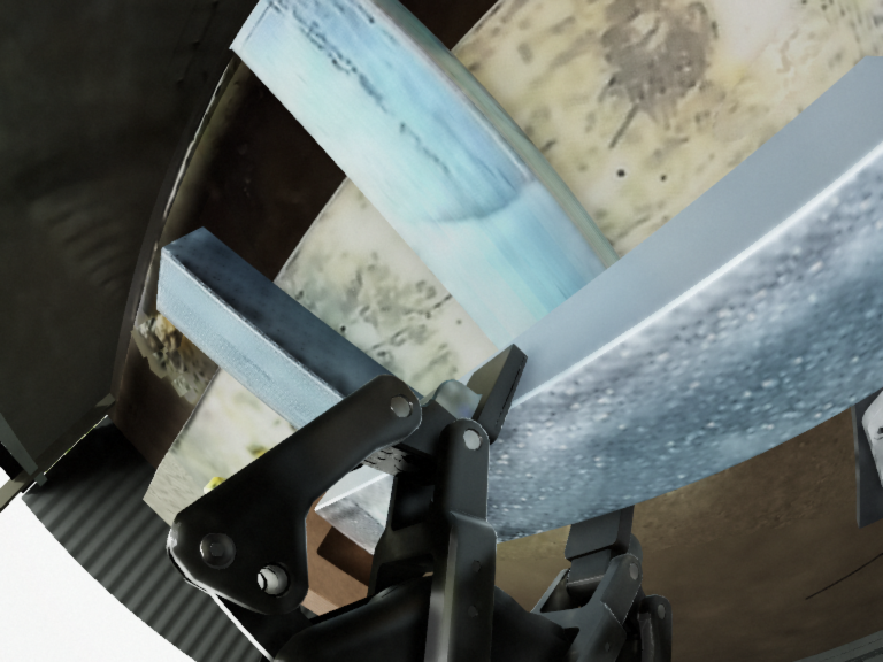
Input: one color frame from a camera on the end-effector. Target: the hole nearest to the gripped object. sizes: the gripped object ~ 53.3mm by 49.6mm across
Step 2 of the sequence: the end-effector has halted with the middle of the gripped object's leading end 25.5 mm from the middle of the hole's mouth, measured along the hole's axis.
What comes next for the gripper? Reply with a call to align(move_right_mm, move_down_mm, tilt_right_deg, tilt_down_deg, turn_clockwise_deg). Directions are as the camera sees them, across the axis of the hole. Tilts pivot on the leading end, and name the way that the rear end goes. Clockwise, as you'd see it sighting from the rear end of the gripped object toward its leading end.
align(11.7, 15.9, -3, -7, -1)
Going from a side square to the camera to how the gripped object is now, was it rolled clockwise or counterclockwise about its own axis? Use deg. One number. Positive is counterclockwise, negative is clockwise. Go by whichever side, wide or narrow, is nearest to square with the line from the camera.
32
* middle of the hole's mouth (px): [370, 545]
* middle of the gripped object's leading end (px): [371, 506]
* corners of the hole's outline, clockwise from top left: [353, 492], [419, 537], [389, 599], [315, 552]
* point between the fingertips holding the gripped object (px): [562, 414]
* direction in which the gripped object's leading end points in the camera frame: [-0.56, 0.50, 0.66]
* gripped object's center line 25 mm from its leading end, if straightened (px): [390, 492]
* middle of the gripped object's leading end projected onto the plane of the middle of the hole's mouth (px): [355, 518]
